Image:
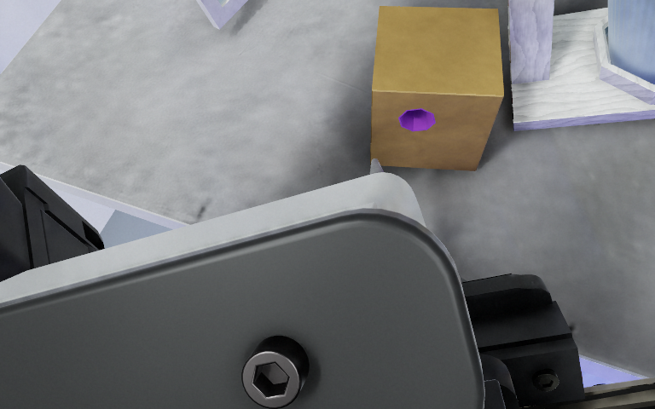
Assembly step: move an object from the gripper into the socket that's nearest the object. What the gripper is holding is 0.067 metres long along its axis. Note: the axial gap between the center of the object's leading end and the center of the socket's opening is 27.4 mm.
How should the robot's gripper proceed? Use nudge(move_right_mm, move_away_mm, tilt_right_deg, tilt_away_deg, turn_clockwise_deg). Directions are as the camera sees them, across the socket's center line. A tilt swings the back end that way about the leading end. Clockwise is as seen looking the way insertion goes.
nudge(18.5, 5.6, -12, 3, 0)
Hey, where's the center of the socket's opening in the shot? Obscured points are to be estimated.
[416, 120]
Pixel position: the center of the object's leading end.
[374, 159]
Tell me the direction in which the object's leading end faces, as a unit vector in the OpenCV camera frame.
[-0.09, -0.85, 0.52]
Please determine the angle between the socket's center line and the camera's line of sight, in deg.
52°
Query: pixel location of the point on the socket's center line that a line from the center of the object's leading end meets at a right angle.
[415, 168]
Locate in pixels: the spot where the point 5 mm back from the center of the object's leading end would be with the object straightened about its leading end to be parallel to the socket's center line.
[373, 169]
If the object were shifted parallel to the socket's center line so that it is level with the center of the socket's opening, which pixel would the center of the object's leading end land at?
[378, 111]
